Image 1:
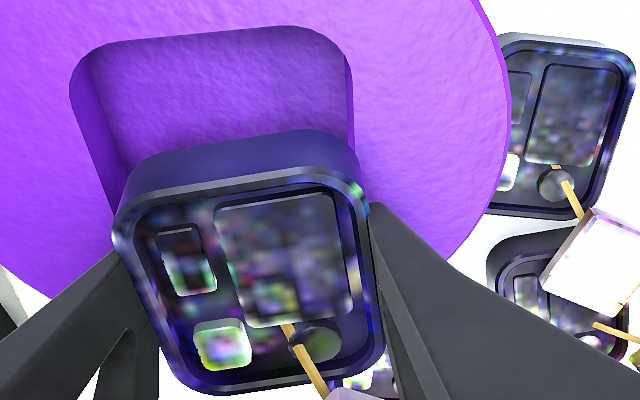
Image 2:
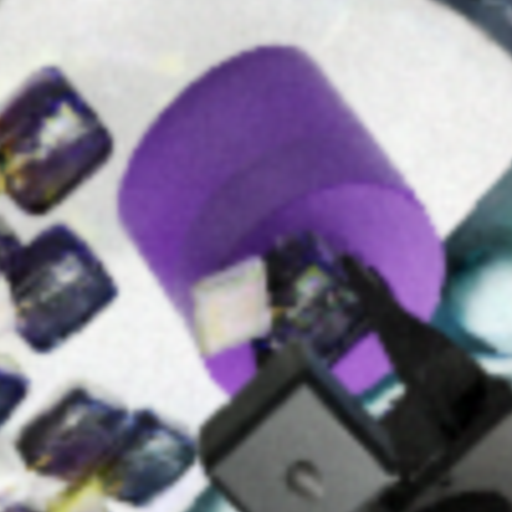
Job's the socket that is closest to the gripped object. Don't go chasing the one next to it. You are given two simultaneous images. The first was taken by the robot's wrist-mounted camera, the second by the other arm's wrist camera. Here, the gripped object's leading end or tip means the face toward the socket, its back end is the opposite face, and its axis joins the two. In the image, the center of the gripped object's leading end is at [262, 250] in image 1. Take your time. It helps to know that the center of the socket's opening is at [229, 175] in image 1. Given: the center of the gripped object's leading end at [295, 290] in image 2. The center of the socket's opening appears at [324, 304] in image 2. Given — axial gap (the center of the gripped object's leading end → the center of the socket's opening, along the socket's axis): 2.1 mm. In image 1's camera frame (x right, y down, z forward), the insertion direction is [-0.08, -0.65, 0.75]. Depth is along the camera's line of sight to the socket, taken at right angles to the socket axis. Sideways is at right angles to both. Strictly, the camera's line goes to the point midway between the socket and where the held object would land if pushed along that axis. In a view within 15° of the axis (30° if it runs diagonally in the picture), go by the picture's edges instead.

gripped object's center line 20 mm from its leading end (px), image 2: [322, 335]

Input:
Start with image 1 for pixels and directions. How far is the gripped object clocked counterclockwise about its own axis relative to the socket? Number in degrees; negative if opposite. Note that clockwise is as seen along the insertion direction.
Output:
+4

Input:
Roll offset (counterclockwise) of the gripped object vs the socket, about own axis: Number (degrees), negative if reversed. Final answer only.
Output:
+4
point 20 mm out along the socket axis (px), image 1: [225, 261]

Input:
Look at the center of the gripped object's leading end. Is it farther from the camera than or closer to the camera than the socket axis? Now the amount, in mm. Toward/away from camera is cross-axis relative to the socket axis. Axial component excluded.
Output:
farther, 15.9 mm
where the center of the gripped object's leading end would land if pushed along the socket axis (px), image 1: [261, 242]

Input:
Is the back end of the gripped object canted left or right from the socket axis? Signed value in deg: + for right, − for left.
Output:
-1

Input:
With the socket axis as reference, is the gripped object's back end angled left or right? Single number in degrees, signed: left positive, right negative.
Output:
+1
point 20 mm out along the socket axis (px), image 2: [348, 347]

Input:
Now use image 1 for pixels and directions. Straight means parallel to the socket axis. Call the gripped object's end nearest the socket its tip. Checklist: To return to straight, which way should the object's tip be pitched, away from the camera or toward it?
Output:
The tip should be pitched 5° toward the camera.
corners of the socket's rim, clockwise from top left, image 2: [240, 307], [332, 221], [405, 302], [316, 381]
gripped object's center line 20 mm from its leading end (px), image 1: [260, 333]
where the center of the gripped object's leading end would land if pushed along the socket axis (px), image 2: [293, 285]

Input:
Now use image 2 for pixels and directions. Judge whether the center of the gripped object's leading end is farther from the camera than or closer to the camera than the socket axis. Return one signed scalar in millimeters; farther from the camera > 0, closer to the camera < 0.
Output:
-15.7

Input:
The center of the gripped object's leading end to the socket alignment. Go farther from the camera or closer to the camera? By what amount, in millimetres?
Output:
farther, 15.7 mm
